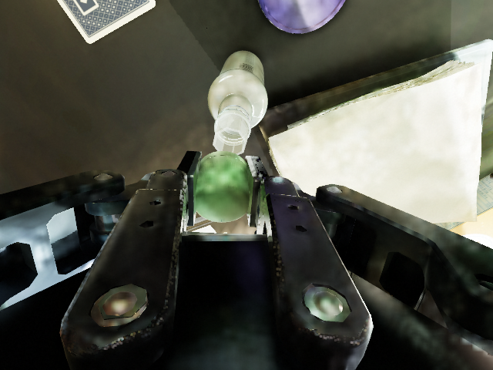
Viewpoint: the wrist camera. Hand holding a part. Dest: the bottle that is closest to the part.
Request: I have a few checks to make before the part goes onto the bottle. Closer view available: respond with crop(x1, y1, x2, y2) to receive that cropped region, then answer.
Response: crop(130, 70, 280, 220)
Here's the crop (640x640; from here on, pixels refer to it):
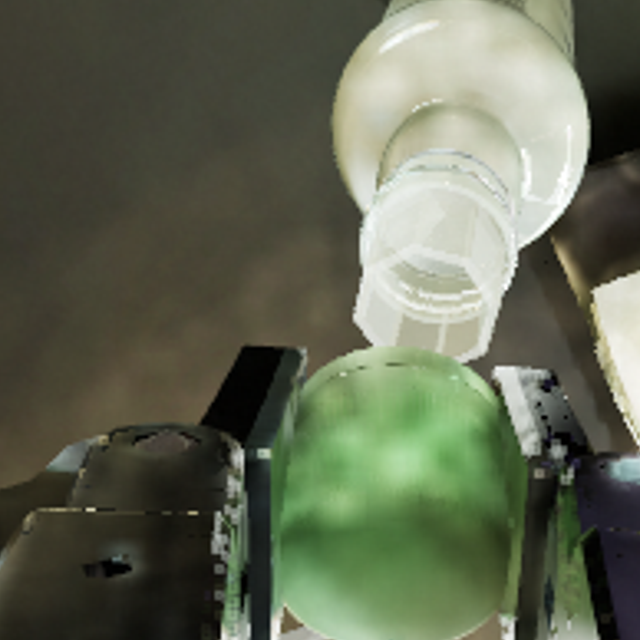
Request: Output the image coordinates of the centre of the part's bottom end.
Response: [398, 432]
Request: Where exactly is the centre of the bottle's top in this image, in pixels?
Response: [426, 312]
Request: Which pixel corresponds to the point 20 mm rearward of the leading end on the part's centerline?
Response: [393, 559]
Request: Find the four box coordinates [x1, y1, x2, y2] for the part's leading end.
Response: [289, 345, 506, 509]
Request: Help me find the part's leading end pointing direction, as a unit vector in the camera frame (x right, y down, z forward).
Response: [-0.04, -0.69, 0.72]
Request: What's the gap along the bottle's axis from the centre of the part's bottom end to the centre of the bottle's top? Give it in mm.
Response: 31.3 mm
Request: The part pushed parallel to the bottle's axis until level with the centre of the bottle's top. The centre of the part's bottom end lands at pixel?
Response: [424, 302]
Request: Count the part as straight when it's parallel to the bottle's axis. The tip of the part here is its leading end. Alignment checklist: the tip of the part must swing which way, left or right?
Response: right
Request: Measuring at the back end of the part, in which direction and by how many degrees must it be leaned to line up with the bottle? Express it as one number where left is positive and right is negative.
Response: +6°
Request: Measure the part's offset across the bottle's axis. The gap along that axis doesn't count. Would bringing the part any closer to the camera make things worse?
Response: Yes
